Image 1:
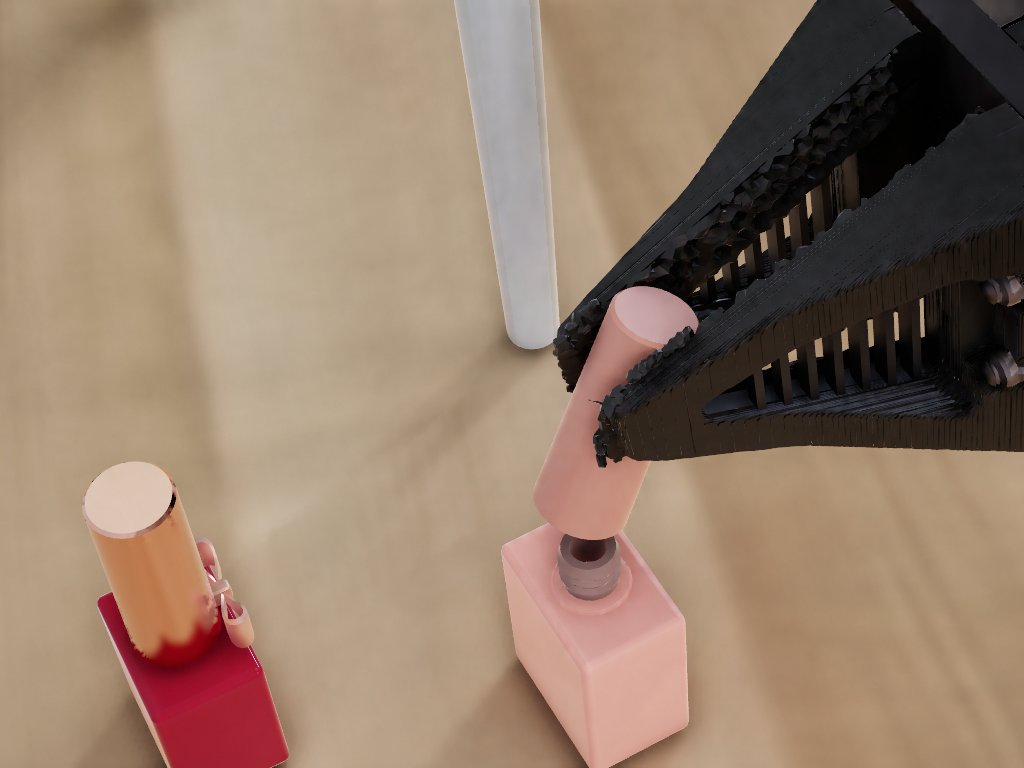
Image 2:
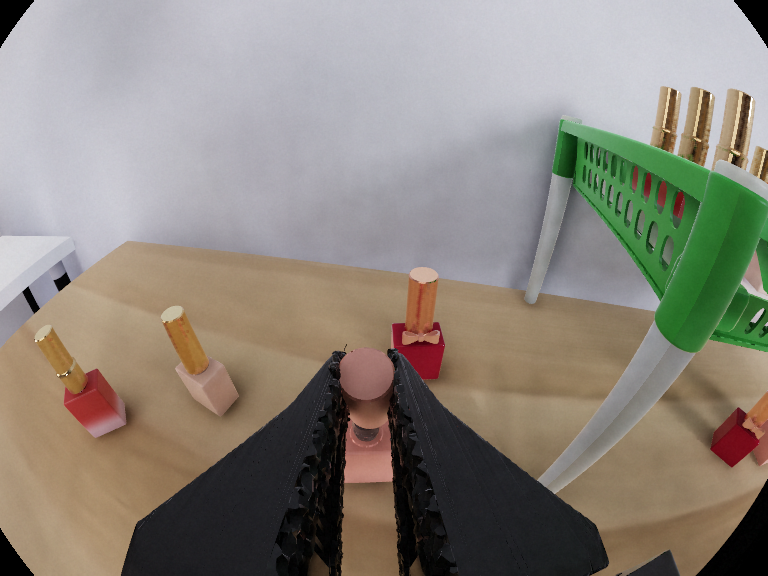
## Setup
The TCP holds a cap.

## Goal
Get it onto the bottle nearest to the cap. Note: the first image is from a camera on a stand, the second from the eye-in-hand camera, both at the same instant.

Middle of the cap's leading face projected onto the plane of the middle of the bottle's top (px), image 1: (584, 537)
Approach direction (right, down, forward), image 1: [0.08, 0.62, 0.78]
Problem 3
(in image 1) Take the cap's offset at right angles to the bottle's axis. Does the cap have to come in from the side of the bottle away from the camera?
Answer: Yes
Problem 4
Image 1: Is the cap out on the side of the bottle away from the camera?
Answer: Yes
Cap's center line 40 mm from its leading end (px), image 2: (366, 377)
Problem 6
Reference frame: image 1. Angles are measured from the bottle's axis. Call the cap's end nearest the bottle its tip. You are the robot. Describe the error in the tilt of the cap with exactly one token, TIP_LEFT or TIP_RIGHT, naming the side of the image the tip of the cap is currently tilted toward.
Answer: TIP_LEFT
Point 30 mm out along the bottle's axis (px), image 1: (578, 444)
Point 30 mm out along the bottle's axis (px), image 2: (362, 375)
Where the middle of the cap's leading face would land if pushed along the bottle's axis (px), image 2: (370, 420)
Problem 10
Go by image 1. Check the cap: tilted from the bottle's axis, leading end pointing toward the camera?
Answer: Yes
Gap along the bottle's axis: 10 mm
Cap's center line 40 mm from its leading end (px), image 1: (649, 333)
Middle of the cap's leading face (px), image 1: (580, 503)
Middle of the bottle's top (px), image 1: (588, 546)
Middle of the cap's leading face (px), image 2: (369, 407)
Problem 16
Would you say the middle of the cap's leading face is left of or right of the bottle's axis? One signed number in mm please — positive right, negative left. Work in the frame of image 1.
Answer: -1
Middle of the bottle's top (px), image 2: (365, 420)
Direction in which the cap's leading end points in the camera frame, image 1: [-0.26, 0.73, 0.64]
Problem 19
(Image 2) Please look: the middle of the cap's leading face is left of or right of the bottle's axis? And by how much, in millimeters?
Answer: Right, 2 mm
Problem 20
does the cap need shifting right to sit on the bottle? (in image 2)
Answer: no
